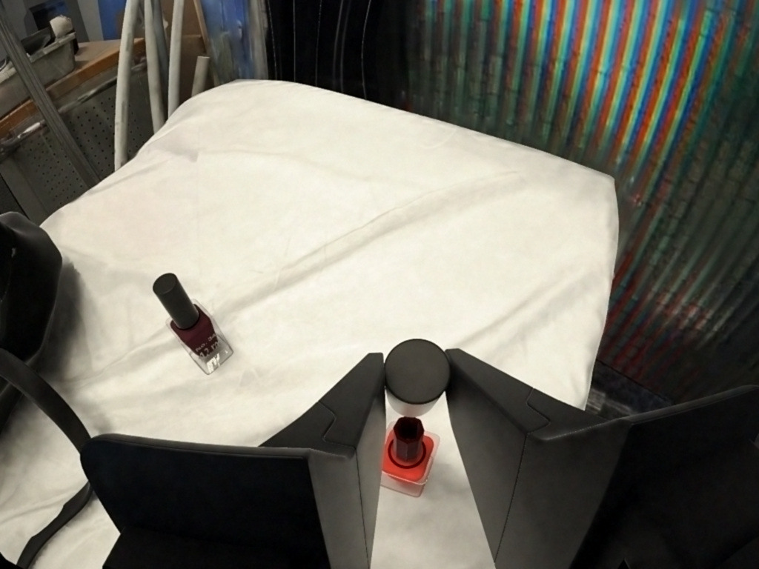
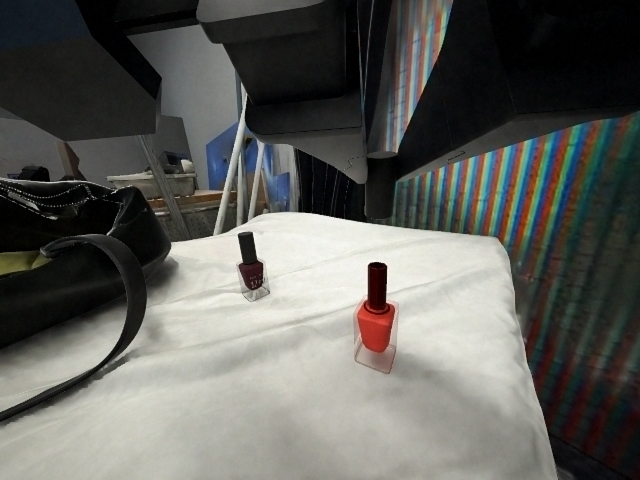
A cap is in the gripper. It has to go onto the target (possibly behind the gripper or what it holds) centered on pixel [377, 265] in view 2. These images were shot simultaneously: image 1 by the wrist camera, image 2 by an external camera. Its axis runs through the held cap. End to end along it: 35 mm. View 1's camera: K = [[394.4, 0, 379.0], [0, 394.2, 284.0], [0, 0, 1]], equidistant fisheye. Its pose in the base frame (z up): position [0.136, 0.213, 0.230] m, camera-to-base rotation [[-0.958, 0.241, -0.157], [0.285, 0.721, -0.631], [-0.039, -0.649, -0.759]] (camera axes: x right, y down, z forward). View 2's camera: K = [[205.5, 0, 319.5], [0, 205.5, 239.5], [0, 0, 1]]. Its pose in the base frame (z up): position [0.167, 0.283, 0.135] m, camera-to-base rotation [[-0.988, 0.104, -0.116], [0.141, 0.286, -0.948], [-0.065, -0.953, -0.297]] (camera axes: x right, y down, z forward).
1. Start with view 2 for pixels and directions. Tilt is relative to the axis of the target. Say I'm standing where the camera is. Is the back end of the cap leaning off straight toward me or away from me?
Toward

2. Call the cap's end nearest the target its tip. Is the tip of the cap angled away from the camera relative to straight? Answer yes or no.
yes

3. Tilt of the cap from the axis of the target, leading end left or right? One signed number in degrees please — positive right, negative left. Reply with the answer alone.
-2

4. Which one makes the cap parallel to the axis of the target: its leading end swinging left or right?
right
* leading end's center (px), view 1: (412, 392)
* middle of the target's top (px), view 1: (408, 429)
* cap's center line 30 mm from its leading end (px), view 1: (416, 374)
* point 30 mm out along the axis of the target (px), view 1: (411, 400)
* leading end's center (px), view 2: (378, 213)
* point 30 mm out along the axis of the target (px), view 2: (378, 221)
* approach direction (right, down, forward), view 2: [0.07, 0.95, 0.30]
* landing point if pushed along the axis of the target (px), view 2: (377, 265)
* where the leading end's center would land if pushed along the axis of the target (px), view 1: (409, 427)

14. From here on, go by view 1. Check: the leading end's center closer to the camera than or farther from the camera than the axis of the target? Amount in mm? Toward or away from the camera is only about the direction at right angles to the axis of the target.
farther, 0.6 mm

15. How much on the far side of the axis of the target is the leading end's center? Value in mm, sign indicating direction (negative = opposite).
0.6
